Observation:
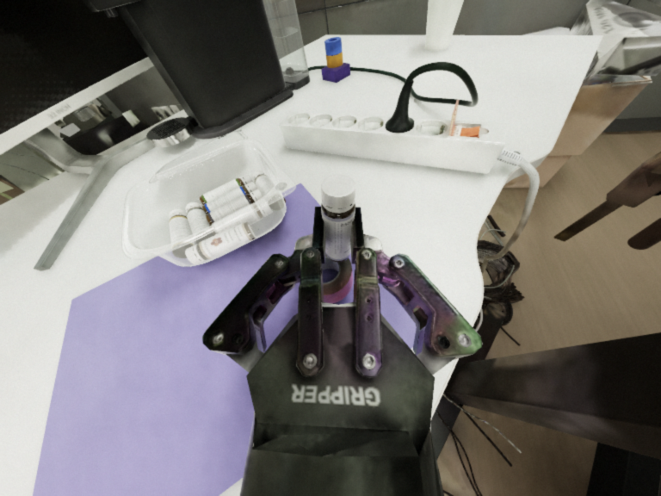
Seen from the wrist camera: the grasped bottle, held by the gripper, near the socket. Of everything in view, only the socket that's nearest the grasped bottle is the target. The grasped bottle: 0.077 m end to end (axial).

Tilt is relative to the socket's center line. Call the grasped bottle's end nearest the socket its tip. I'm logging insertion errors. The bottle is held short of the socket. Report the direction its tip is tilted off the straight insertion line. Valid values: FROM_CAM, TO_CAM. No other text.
FROM_CAM
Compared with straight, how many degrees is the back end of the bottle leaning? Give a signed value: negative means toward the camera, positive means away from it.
-2°
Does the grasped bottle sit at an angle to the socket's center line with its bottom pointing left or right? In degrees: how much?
Left, 6°
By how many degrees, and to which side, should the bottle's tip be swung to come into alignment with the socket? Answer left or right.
6 degrees, right
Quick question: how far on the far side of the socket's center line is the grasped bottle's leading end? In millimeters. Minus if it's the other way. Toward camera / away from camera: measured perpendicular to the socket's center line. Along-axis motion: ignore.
6.8
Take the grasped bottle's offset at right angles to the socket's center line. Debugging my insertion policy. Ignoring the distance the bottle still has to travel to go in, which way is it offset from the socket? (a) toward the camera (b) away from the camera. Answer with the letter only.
b
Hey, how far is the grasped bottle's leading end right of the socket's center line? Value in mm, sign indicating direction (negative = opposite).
16.1
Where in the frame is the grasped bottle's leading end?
(338, 251)
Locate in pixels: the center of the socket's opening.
(325, 269)
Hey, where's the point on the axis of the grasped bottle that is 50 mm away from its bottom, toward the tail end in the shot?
(338, 215)
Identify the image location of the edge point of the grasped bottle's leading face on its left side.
(325, 254)
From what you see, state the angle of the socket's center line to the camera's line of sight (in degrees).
29°
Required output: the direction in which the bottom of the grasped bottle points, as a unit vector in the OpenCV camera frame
[0.03, 0.54, 0.84]
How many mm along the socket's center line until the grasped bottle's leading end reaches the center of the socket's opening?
13.5 mm
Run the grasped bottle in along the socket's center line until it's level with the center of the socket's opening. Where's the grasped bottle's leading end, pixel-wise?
(339, 259)
